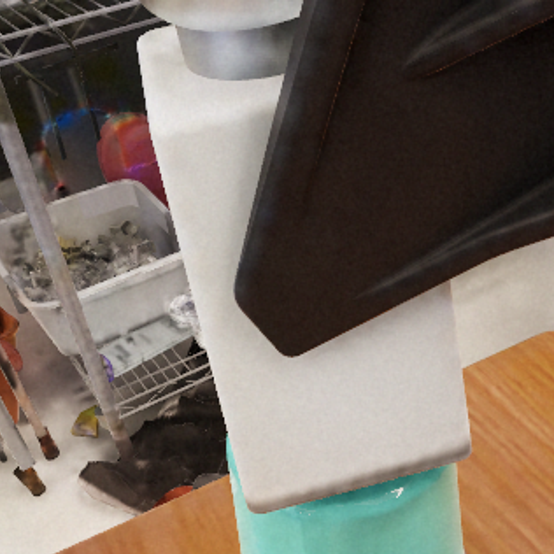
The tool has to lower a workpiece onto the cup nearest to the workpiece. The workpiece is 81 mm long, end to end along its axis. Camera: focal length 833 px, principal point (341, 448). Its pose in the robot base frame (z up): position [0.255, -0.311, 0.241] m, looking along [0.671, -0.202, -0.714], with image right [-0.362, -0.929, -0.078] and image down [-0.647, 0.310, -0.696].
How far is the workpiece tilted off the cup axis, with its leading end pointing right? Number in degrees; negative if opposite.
3.5
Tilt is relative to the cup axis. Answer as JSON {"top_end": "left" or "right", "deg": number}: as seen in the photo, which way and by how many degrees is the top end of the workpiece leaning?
{"top_end": "left", "deg": 3.5}
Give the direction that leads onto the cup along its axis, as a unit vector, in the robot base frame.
[0.00, 0.00, -1.00]
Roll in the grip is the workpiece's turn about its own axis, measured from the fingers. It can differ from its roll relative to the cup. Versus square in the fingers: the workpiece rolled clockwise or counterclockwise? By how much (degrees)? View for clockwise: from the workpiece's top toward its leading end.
1.4° clockwise
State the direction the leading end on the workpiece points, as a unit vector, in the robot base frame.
[-0.01, -0.06, -1.00]
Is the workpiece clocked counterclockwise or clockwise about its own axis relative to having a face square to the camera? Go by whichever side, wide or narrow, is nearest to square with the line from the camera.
Counterclockwise
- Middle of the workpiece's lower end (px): (338, 412)
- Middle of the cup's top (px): (338, 425)
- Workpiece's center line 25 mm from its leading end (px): (313, 288)
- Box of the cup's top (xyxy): [226, 353, 452, 512]
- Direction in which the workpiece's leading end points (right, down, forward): [0.14, 0.68, 0.72]
